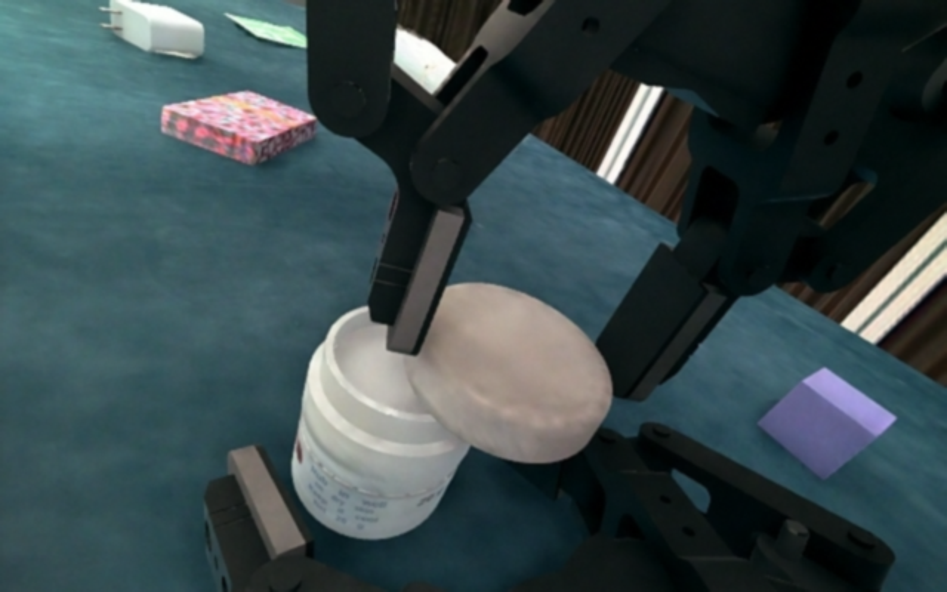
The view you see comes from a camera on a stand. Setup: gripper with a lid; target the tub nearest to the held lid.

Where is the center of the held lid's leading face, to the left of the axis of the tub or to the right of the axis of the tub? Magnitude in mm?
right, 24.4 mm

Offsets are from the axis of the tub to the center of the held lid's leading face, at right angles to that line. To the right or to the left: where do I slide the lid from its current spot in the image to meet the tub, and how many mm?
To the left, 24.4 mm

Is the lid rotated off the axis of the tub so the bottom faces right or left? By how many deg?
left, 1°

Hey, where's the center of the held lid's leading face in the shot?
(501, 375)

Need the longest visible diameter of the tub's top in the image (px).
167 px

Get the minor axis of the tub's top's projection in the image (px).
108 px

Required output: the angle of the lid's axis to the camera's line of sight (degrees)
52°

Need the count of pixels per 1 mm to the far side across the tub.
2.5

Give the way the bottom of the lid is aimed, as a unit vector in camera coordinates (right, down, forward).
[-0.34, 0.79, 0.51]

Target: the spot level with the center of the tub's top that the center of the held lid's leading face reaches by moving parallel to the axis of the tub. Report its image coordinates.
(499, 379)
